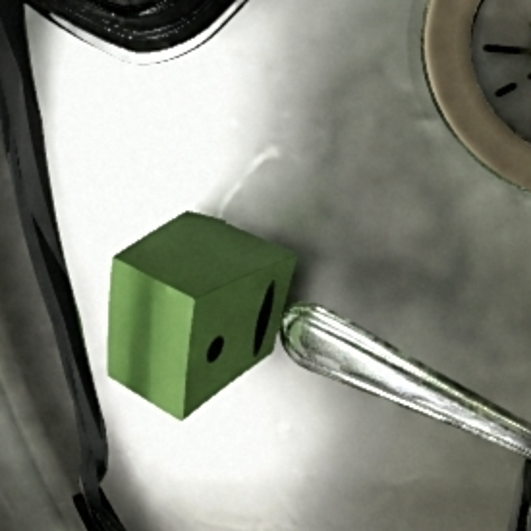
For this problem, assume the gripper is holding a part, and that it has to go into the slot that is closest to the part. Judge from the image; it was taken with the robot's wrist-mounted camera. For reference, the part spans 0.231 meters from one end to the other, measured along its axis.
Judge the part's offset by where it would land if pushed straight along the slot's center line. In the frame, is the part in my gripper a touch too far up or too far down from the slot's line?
up
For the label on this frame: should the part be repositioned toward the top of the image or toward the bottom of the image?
Bottom
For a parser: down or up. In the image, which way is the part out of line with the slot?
up
